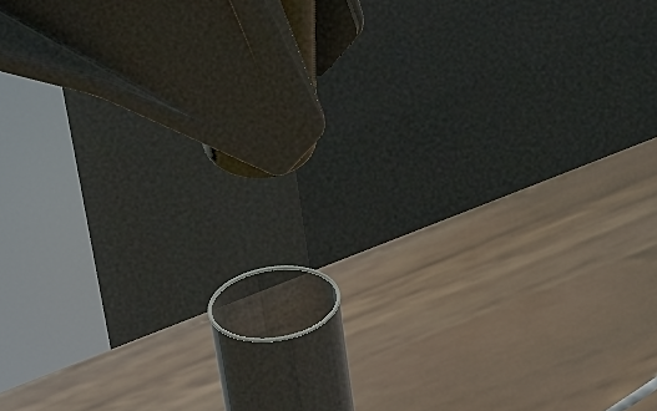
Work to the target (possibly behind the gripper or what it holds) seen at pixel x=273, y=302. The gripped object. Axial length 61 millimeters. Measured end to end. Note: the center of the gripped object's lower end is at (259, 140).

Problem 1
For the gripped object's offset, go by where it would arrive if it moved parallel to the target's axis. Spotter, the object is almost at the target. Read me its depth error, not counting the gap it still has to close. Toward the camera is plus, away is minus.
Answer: -1.3 mm
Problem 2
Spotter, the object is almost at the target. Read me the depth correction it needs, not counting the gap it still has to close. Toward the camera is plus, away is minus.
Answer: +1.3 mm
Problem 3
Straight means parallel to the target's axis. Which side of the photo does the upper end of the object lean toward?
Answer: The right.
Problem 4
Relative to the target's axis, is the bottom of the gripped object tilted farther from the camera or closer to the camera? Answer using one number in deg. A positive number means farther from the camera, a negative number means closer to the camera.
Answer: +13.2
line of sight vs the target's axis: 57.0°
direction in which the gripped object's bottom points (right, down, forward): [0.00, 0.68, 0.73]
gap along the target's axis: 25.8 mm
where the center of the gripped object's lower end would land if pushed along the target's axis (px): (282, 295)
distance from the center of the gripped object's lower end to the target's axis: 1.9 mm
